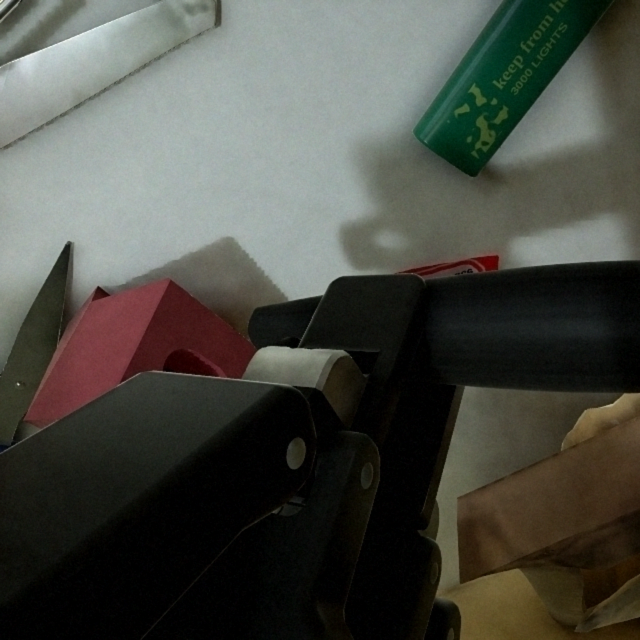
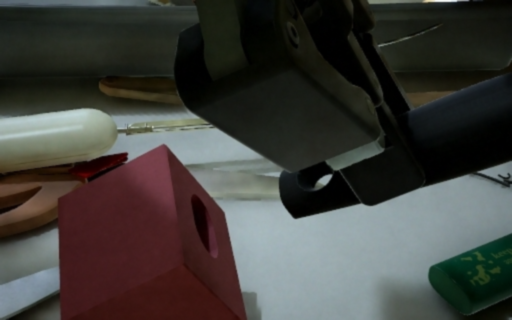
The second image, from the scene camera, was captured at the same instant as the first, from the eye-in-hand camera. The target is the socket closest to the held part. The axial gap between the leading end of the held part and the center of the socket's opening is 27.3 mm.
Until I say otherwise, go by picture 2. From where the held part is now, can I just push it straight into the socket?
No. Swing the held part's tail end 6° up in the image and 7° away from the camera, pivoting on its leading end. Move the held part 2.8 mm up in the image and 9.9 mm toward the camera. Then slide it straight in.
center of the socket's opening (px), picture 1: (198, 383)
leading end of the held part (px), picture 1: (264, 336)
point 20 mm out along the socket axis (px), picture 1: (246, 378)
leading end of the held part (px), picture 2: (284, 195)
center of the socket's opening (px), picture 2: (204, 225)
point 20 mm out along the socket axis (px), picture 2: (256, 199)
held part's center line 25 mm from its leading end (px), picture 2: (352, 171)
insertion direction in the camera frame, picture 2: [-0.88, 0.44, 0.20]
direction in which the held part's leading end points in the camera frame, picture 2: [-0.89, 0.33, 0.33]
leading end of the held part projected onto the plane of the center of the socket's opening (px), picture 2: (215, 229)
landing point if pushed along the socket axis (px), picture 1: (198, 347)
